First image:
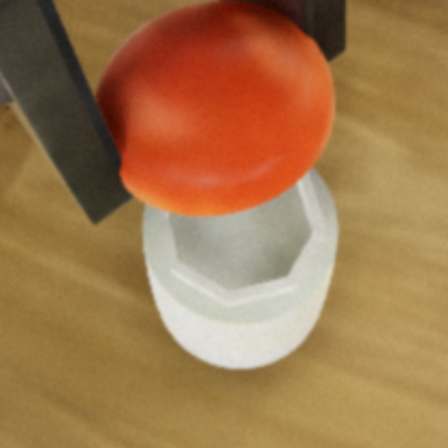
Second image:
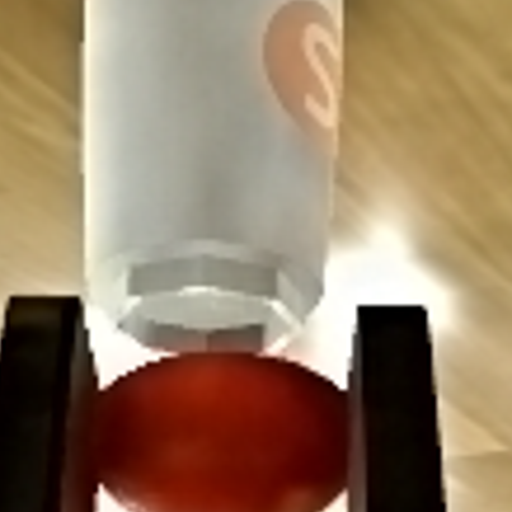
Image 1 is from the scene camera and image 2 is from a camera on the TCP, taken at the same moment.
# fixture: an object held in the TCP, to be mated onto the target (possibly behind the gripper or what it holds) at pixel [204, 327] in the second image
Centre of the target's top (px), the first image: [240, 217]
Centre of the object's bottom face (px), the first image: [215, 112]
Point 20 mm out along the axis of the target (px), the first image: [241, 165]
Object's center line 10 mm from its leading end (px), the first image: [201, 59]
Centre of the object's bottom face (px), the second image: [224, 426]
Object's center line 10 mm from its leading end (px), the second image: [222, 509]
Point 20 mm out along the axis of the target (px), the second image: [200, 490]
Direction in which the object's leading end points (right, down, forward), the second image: [0.01, -0.83, 0.56]
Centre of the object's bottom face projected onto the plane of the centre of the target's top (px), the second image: [227, 297]
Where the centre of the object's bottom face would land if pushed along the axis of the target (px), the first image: [217, 158]

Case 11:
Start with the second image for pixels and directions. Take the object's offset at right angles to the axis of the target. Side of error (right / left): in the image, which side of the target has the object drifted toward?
Right

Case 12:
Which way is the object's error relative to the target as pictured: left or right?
Right

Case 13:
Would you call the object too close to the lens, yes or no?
Yes

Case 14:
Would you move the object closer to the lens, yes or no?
No

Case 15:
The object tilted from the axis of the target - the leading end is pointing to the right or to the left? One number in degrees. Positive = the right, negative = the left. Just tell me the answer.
0.1

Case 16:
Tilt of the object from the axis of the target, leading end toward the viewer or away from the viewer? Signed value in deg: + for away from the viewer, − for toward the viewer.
14.4

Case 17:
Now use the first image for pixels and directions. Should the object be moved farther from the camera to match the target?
No

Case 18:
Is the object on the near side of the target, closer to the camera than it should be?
No

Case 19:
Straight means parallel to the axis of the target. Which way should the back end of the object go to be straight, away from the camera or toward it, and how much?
Toward the camera, 11.9 degrees.
